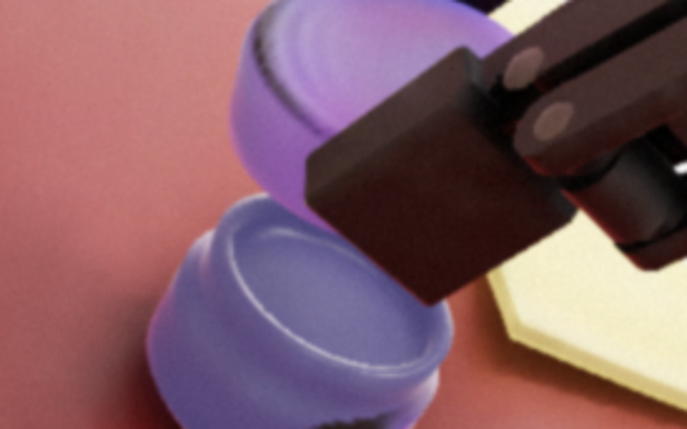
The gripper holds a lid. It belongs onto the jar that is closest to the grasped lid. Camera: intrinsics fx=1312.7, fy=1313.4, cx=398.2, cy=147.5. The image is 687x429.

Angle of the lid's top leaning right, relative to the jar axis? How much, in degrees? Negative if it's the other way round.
-11
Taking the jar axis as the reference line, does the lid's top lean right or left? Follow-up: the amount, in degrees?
Left, 11 degrees
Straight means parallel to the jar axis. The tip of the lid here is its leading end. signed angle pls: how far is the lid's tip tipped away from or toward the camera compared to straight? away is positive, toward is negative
+10°
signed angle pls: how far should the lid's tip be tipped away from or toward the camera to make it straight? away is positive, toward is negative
-10°
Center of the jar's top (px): x=338, y=279
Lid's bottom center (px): x=384, y=141
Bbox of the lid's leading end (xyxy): [227, 49, 536, 251]
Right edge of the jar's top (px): x=452, y=348
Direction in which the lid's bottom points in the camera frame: [-0.24, 0.77, 0.59]
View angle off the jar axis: 56 degrees
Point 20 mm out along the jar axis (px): x=416, y=151
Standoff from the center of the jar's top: 19.4 mm
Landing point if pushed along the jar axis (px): x=310, y=267
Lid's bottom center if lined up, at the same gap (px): x=413, y=155
